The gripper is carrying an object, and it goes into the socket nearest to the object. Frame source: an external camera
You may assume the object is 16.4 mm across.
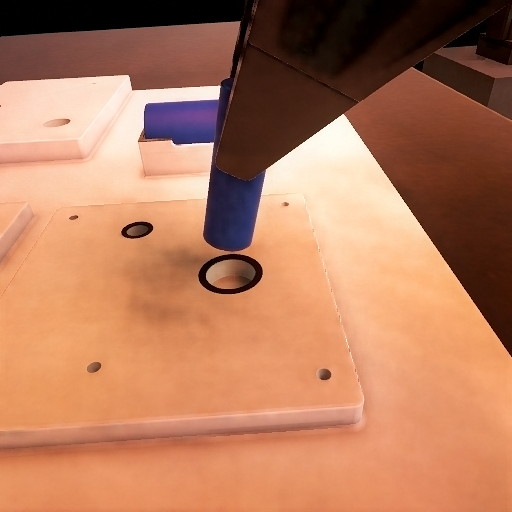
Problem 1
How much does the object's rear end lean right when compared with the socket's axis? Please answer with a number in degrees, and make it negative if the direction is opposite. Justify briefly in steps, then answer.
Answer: Lower end at (227, 238)
20 mm back along its center line: (236, 183)
If it were straight, that would be at (222, 183)
The difference has a component of 13.6 px right
At about 3.28 px/mm, that's 13.6 / 3.28 = 4.1 mm
Its rear end leans asin(4.1 / 20) = 12° that way, so its lower end points left
So: 12

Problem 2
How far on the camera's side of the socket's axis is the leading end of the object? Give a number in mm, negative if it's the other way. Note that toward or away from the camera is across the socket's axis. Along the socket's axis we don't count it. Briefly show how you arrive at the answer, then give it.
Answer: Lower end at (227, 238), socket at (230, 272)
Gap along the axis ≈ 12.6 mm
Pushed straight in, it lands at (230, 267)
Its miss has a component of 4.9 px away from the camera
Scale that way ≈ 1.77 px/mm
Offset = 4.9 / 1.77 = 2.8 mm
So: -2.8
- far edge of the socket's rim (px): (229, 258)
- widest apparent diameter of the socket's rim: 50 px
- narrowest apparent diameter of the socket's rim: 31 px
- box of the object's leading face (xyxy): [202, 224, 251, 252]
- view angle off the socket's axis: 52 degrees
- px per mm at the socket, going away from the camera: 1.8
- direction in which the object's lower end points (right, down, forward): [-0.17, 0.80, 0.57]
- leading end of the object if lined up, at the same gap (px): (227, 242)
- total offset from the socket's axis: 2.8 mm
